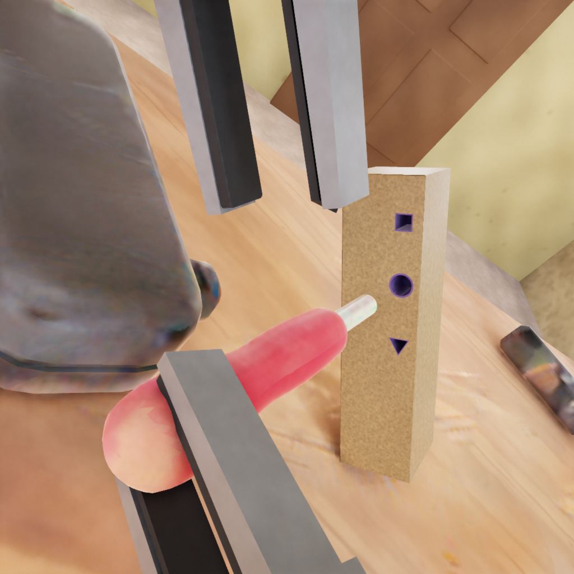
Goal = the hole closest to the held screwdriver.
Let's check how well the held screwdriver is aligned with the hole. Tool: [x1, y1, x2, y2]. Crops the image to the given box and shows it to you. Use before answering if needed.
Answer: [320, 250, 440, 370]
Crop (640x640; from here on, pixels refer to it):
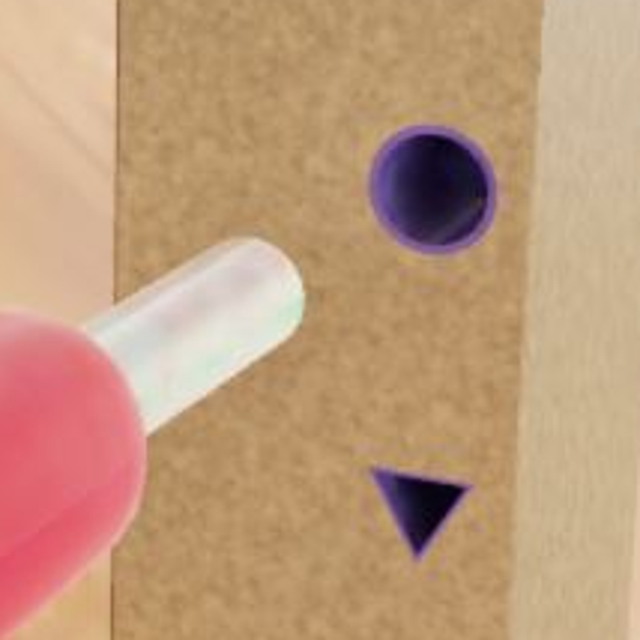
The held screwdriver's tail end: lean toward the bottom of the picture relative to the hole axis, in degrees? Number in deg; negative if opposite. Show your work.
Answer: Leading end at x=251, y=292
30 mm back along its center line: x=47, y=418
If it were straight, that would be at x=58, y=435
The difference has a component of 14.4 px toward the top of the picture
At about 15.93 px/mm, that's 14.4 / 15.93 = 0.9 mm
Its tail end leans asin(0.9 / 30) = 2° that way, so its leading end points toward the bottom of the picture
Final answer: -2
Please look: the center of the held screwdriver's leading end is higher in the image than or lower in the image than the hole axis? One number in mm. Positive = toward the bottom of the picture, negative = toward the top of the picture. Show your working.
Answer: Leading end at x=251, y=292, hole at x=432, y=190
Gap along the axis ≈ 34.7 mm
Pushed straight in, it lands at x=420, y=165
Its miss has a component of 22.3 px toward the top of the picture
Scale that way ≈ 12.45 px/mm
Offset = 22.3 / 12.45 = 1.8 mm
Final answer: -1.8
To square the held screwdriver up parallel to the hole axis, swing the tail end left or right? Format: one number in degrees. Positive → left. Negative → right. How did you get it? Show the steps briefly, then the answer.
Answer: Leading end at x=251, y=292
30 mm back along its center line: x=47, y=418
If it were straight, that would be at x=58, y=435
The difference has a component of 12.2 px left
At about 15.75 px/mm, that's 12.2 / 15.75 = 0.8 mm
Its tail end leans asin(0.8 / 30) = 2° that way, so its leading end points right
Final answer: -2
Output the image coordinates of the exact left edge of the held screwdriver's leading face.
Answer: x=197, y=282
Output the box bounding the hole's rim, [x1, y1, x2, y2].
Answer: [377, 133, 488, 245]
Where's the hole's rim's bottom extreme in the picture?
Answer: x=428, y=245
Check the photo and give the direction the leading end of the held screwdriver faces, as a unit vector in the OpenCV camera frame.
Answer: [0.52, -0.22, 0.83]
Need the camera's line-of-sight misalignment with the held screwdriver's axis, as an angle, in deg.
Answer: 28
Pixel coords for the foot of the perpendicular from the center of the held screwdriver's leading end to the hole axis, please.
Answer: x=265, y=319
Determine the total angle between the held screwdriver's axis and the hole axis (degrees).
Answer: 2
